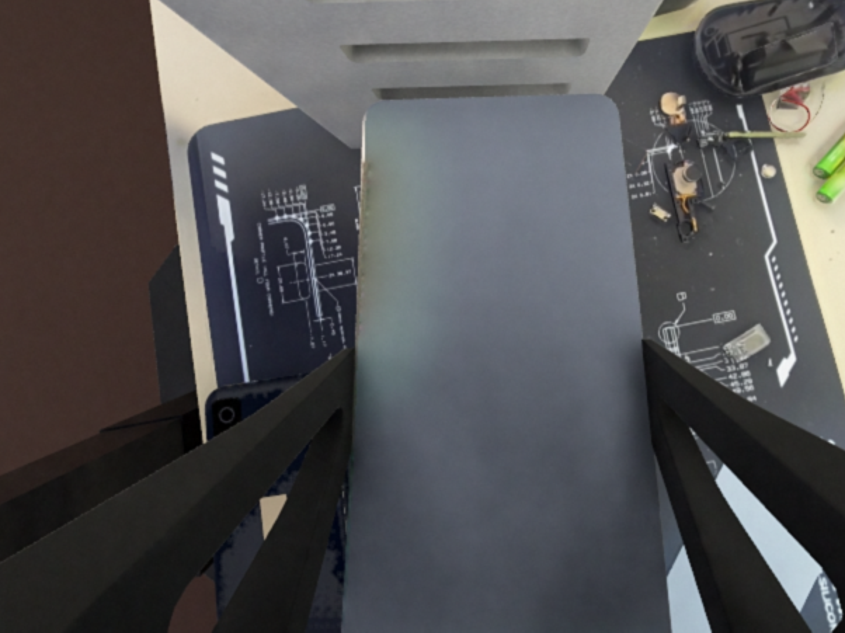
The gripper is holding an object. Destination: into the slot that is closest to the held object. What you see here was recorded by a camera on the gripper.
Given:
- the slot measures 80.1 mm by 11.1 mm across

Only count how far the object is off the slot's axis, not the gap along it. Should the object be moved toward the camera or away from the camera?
away from the camera

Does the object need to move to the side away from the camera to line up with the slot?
Yes

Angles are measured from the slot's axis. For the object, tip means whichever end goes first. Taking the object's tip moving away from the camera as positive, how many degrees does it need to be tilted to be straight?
-6.8°

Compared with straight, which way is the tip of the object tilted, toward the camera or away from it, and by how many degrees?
Away from the camera, 6.8°
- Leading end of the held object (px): (491, 102)
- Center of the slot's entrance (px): (466, 51)
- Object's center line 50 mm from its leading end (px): (495, 259)
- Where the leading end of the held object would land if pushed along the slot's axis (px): (489, 43)
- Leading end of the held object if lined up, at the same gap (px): (467, 108)
